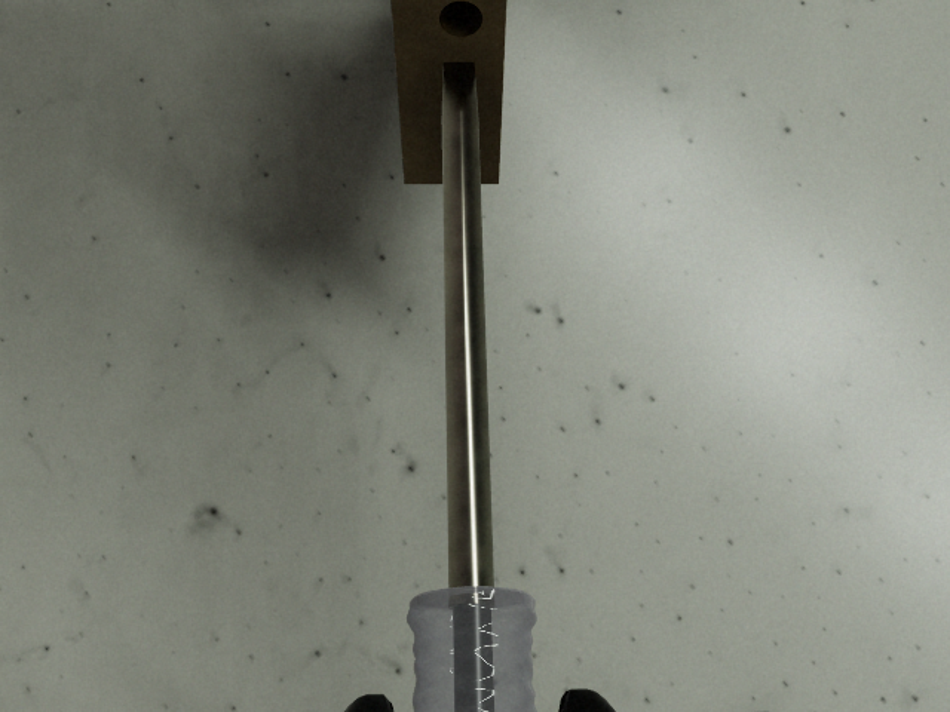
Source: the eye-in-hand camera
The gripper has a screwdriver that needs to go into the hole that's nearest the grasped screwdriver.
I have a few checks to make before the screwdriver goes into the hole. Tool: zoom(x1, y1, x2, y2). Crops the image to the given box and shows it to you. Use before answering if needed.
zoom(280, 0, 620, 340)
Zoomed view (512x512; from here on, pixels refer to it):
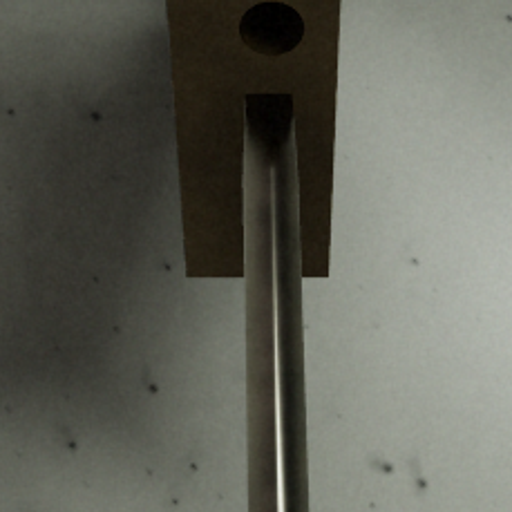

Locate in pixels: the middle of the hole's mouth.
(271,28)

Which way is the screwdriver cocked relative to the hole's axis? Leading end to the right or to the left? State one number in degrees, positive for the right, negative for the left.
-1

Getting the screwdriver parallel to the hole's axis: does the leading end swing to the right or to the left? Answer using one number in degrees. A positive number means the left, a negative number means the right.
-1

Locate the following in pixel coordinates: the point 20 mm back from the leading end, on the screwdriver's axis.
(272,283)

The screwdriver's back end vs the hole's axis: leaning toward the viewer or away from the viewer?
away

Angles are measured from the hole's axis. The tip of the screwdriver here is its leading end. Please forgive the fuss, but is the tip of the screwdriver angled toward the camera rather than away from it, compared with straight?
Yes

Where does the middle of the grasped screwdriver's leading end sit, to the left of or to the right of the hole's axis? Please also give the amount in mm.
0.3 mm left

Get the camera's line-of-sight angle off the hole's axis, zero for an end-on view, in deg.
39

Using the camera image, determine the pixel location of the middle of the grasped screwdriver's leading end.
(268,95)

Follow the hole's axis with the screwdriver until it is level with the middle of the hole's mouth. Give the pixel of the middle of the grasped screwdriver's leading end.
(268,77)

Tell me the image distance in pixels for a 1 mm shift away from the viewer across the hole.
9.5

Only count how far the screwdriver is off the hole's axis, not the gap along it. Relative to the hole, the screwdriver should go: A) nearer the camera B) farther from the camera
A

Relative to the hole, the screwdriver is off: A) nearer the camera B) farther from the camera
B

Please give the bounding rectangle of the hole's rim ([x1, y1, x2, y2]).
[239, 1, 304, 55]

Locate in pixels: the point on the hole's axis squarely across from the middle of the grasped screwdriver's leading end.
(271,46)

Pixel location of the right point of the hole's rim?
(304,29)

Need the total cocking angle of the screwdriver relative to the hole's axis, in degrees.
8
